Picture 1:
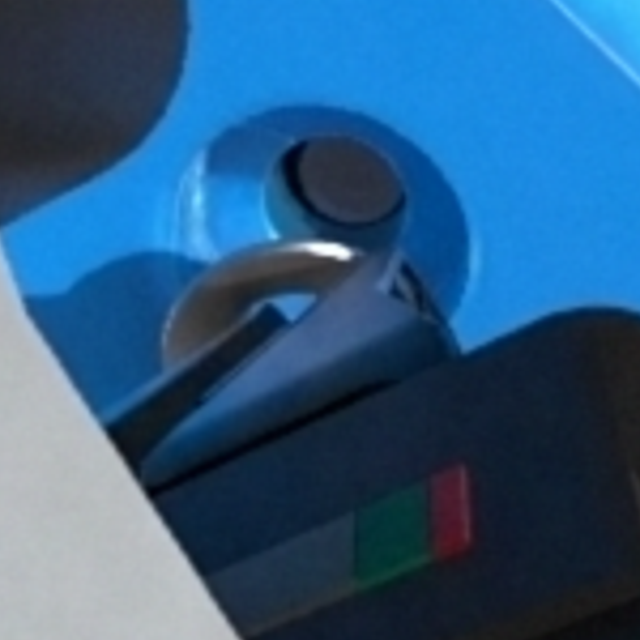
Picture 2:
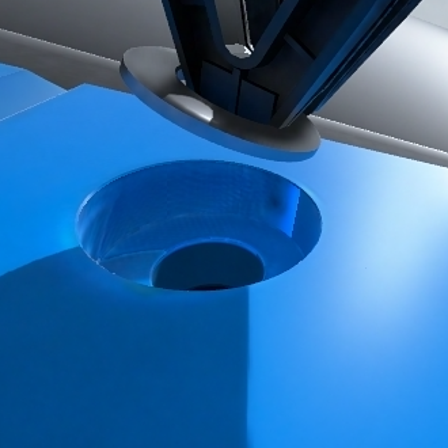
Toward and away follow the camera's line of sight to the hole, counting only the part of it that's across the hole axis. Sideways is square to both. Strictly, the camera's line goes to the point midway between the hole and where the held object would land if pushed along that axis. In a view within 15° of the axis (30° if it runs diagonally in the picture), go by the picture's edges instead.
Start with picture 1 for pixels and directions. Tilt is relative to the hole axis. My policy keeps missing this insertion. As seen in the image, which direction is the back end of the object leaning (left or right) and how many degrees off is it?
Right, 17 degrees
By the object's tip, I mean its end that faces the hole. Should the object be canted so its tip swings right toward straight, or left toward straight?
Right
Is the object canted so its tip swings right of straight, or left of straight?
Left
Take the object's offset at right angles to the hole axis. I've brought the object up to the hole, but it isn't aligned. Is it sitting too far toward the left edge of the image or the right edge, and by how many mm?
The right edge, 0.9 mm
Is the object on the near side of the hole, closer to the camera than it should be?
No
